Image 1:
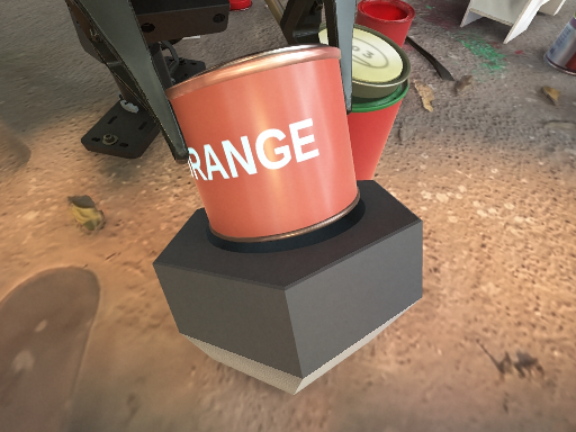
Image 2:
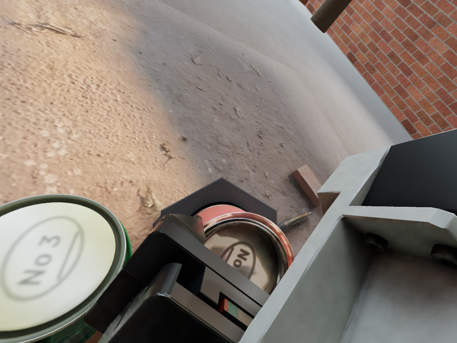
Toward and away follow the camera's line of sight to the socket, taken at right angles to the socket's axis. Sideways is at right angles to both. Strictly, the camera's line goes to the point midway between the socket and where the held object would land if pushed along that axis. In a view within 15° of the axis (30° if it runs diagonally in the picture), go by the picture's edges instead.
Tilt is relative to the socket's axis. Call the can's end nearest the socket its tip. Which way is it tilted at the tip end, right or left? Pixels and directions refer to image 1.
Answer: right
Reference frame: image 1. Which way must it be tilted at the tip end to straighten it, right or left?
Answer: left
